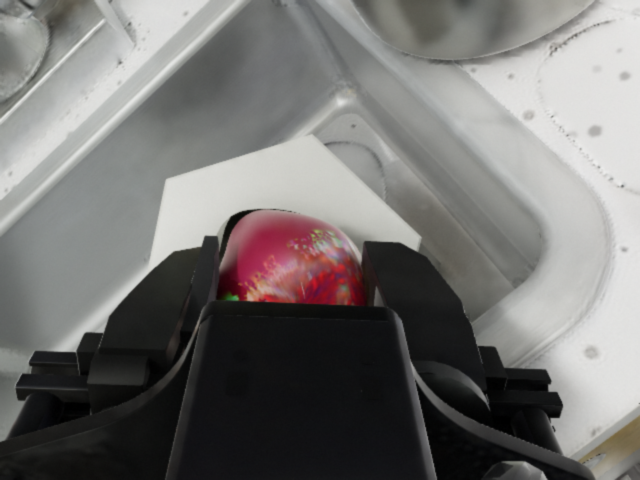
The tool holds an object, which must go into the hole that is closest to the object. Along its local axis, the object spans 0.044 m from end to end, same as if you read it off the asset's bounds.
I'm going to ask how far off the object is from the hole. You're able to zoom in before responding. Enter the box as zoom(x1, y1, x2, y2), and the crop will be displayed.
zoom(90, 130, 390, 430)
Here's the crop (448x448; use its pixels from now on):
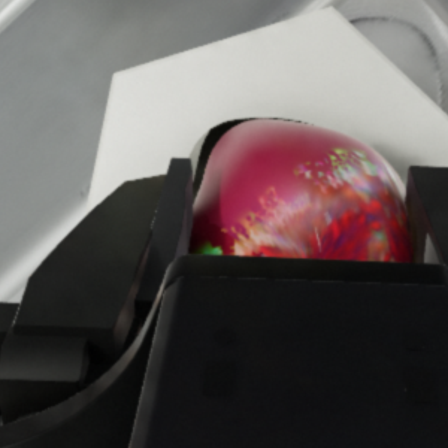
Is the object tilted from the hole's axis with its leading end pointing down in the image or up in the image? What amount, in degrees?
down, 1.4°
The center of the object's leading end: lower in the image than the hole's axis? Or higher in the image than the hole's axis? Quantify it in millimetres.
higher, 1.1 mm
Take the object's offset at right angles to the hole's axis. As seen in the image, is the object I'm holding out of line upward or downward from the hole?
upward
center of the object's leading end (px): (300, 222)
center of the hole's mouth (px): (282, 226)
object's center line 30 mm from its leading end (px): (299, 255)
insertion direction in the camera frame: [-0.03, -0.13, 0.99]
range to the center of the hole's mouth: 18.7 cm
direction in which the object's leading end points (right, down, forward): [-0.04, -0.11, 0.99]
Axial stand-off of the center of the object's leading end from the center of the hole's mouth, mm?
Unclear from nearly end-on: about 0 to 7 mm. A look from the side would help.
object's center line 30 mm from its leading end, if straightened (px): (297, 259)
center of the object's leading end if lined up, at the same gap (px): (281, 228)
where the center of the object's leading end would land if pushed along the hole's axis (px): (300, 220)
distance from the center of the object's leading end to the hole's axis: 3.6 mm
